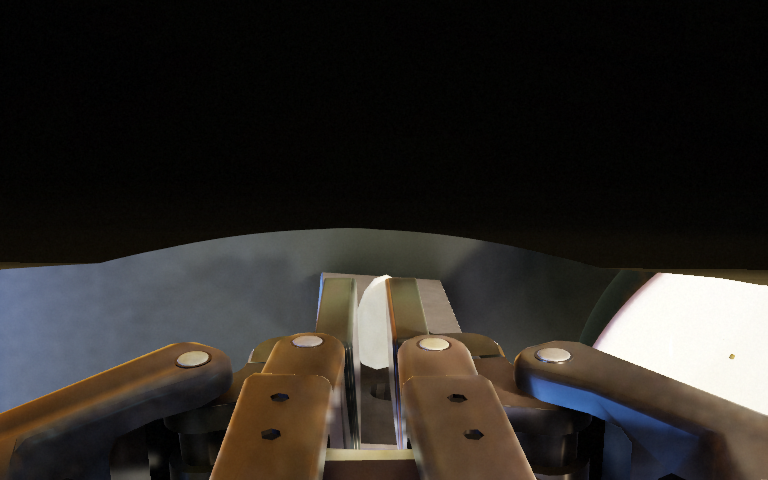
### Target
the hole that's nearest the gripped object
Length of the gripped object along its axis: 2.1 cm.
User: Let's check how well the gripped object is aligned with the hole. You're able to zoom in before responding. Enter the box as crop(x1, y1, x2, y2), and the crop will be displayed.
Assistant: crop(260, 210, 510, 460)
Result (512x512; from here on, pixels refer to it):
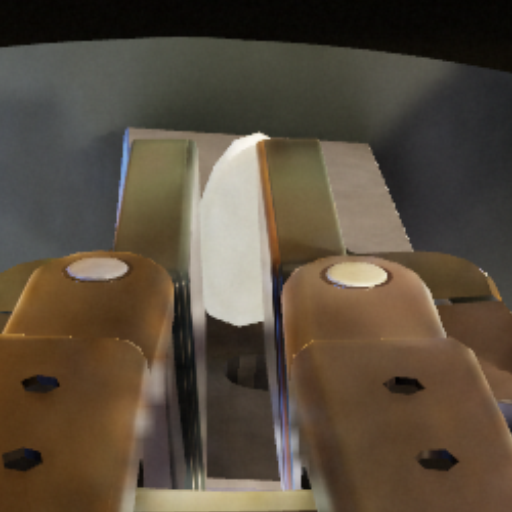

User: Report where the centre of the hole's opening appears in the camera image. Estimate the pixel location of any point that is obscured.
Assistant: (303, 374)

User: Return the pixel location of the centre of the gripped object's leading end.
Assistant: (238, 325)

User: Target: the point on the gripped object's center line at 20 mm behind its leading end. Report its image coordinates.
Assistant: (258, 140)

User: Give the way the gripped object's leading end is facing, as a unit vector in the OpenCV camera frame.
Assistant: [-0.10, 0.98, 0.19]

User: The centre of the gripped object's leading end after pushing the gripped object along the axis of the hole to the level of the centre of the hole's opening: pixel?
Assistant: (235, 349)

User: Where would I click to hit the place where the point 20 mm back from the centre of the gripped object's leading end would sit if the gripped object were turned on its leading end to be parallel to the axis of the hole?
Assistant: (259, 148)

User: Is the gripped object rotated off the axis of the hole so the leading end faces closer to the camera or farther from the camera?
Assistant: Closer

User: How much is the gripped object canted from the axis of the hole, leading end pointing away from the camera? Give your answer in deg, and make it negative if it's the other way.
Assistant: -7

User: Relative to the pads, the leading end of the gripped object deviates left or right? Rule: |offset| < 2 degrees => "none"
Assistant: Left

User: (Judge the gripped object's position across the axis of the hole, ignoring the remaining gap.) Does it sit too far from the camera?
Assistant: Yes.

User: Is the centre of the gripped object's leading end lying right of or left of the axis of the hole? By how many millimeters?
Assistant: Left, 7 mm
